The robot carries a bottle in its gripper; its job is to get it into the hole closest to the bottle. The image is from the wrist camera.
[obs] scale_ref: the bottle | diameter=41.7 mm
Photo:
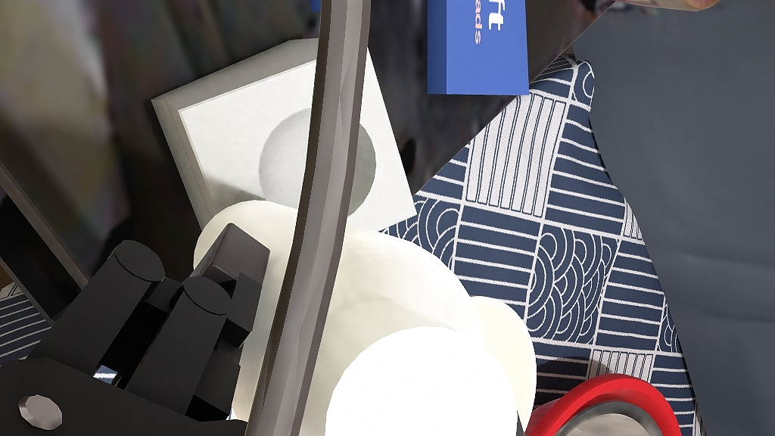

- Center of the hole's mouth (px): [318, 168]
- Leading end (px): [256, 262]
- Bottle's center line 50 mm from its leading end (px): [273, 278]
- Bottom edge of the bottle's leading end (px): [260, 323]
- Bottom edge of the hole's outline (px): [319, 227]
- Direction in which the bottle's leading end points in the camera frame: [-0.24, -0.05, 0.97]
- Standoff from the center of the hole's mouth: 9.2 mm
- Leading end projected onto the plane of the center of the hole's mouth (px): [250, 254]
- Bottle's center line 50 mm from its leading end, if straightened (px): [299, 310]
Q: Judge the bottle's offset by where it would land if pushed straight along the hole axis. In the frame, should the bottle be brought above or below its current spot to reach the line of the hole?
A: Above
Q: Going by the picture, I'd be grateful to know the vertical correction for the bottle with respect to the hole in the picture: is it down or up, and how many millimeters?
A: Up, 28.7 mm
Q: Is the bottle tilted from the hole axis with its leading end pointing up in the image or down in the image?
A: Down
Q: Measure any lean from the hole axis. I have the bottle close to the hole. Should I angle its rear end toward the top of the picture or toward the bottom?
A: Bottom
